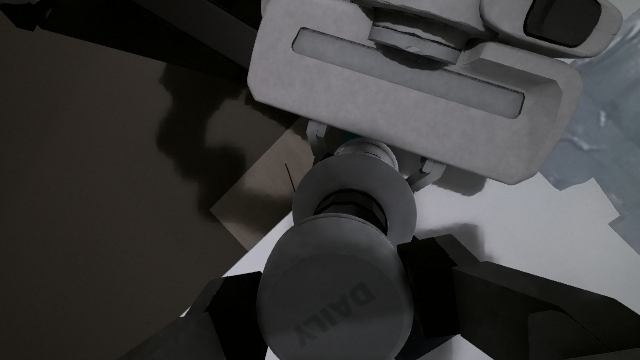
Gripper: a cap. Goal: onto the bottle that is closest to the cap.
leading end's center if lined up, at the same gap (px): [333, 286]
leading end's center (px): [333, 276]
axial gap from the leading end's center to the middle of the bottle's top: 34 mm
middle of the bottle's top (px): [345, 239]

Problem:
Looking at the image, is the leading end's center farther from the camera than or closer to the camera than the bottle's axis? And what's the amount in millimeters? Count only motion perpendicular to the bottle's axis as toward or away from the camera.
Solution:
closer, 3 mm

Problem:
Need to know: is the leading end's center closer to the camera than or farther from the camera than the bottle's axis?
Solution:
closer
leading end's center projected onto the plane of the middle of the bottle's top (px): [345, 232]
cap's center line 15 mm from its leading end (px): [333, 307]
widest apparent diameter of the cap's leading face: 134 px
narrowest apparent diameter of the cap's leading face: 123 px
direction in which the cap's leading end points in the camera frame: [0.04, -0.17, 0.98]
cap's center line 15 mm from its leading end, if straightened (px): [324, 309]

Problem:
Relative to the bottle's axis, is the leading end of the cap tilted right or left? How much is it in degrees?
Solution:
left, 8°

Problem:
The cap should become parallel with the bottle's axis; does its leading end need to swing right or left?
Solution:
right
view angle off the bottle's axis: 25°

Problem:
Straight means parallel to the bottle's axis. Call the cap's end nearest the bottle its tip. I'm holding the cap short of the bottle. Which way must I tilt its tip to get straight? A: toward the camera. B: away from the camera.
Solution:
A

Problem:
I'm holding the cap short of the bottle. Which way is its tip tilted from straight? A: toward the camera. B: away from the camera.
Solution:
B
